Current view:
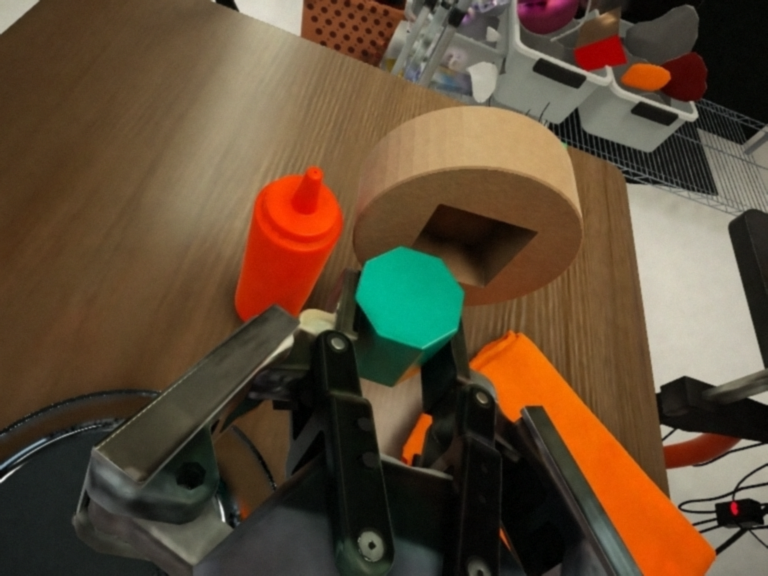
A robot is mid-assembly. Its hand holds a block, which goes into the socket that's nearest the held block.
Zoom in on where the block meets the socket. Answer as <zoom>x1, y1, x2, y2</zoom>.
<zoom>180, 110, 600, 530</zoom>
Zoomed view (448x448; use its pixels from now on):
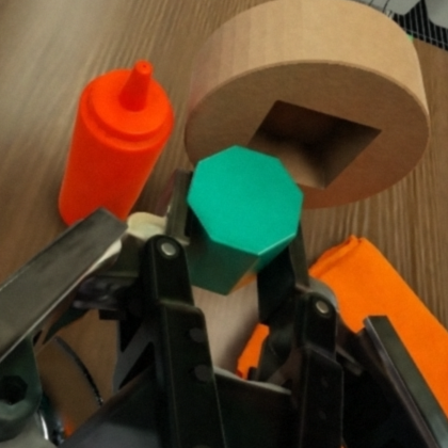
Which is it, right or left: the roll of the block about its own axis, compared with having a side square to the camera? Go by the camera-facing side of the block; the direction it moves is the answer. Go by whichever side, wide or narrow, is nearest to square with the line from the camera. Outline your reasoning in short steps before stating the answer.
Across its leading end, its midline runs from [217, 173] to [263, 187]
Square to the camera, that would run from [216, 175] to [265, 185]
So it's rolled about 10° right
Answer: Right
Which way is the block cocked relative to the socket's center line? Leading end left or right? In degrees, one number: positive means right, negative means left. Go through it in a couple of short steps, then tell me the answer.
Leading end at [240, 180]
30 mm back along its center line: [226, 251]
If it were straight, that would be at [236, 253]
The difference has a component of 10.2 px left
At about 2.92 px/mm, that's 10.2 / 2.92 = 3.5 mm
Its back end leans asin(3.5 / 30) = 7° that way, so its leading end points right
Answer: 7
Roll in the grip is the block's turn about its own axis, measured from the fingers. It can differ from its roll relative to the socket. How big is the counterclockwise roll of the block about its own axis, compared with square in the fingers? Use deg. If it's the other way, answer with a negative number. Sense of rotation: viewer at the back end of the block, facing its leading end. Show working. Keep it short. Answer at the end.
Across its leading end, its midline runs from [217, 173] to [263, 187]
Square in the fingers, that would run from [218, 170] to [262, 189]
So it's rolled about 10° counterclockwise
Answer: 10
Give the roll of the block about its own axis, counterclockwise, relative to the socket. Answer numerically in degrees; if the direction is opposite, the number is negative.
4
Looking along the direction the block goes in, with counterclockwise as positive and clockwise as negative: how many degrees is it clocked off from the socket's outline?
4°
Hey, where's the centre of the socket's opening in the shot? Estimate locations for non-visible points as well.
[303, 149]
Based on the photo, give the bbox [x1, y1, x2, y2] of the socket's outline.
[232, 99, 383, 190]
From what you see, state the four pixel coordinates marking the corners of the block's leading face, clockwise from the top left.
[231, 142], [282, 158], [248, 211], [205, 198]
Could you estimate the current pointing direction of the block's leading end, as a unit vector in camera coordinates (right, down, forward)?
[0.19, -0.83, 0.53]
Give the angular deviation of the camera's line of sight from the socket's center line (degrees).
53°
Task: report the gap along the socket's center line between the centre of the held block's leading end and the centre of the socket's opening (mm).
15.7 mm
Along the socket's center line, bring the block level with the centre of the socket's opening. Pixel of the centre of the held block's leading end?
[242, 146]
